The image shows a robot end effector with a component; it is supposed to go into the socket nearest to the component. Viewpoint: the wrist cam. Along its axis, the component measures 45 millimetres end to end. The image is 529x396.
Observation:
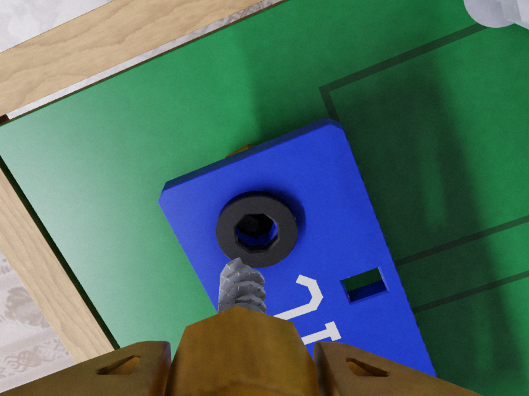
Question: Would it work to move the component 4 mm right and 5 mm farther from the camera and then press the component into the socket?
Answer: Yes. It's already straight, so go ahead.
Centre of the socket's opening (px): [256, 233]
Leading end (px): [241, 274]
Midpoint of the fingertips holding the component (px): [244, 364]
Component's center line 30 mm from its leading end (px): [241, 371]
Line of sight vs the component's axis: 34°
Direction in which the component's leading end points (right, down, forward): [0.00, -0.35, 0.94]
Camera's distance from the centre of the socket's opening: 14.6 cm
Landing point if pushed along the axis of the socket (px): [243, 217]
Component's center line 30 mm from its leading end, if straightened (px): [239, 369]
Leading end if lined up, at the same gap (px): [258, 292]
